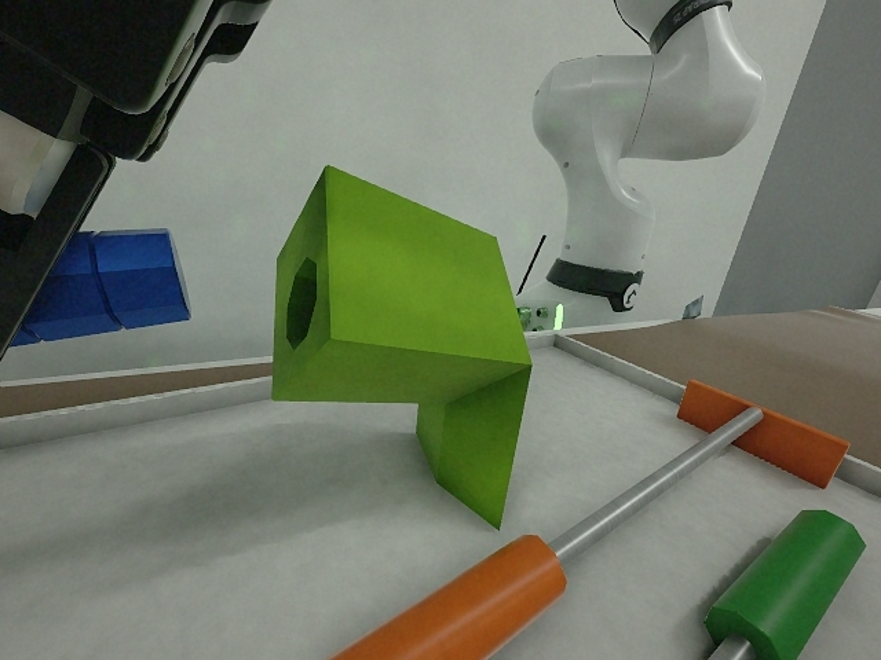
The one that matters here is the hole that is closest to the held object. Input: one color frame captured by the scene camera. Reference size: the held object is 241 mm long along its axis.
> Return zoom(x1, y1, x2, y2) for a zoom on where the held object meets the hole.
zoom(80, 140, 410, 470)
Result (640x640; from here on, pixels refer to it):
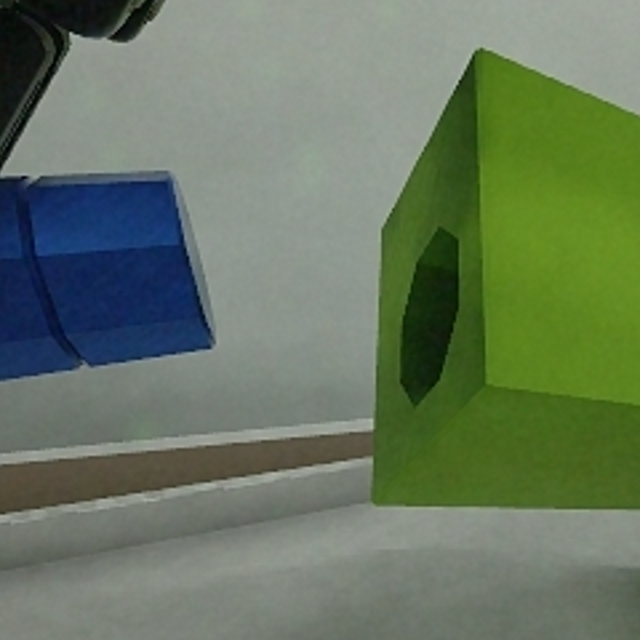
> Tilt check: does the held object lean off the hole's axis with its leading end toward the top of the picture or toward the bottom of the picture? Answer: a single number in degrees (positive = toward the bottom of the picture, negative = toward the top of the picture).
-20
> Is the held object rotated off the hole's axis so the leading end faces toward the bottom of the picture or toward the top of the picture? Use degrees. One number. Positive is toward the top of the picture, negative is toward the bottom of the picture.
20
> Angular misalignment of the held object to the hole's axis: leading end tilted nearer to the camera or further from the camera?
Nearer
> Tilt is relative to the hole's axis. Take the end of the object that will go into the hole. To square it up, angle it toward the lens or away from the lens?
Away from the lens
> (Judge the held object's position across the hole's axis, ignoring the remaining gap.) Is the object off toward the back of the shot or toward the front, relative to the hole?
Toward the back
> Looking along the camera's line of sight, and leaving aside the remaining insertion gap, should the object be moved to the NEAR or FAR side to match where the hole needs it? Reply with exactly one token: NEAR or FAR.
NEAR
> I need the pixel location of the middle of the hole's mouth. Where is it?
[427, 315]
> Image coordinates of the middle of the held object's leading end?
[195, 260]
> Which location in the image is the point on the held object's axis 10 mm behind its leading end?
[60, 273]
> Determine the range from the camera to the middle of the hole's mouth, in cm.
8.1 cm
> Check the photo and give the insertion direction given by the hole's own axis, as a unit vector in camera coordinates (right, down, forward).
[0.78, 0.14, 0.61]
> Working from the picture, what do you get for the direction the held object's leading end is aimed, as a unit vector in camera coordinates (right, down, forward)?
[0.84, -0.19, 0.51]
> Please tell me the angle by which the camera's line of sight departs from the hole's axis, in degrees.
74°
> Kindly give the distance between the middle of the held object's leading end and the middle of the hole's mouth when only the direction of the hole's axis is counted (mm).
20.7 mm
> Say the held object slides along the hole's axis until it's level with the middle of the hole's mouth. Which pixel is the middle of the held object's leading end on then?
[417, 302]
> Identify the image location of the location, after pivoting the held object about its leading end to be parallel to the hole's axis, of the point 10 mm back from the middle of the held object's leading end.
[56, 233]
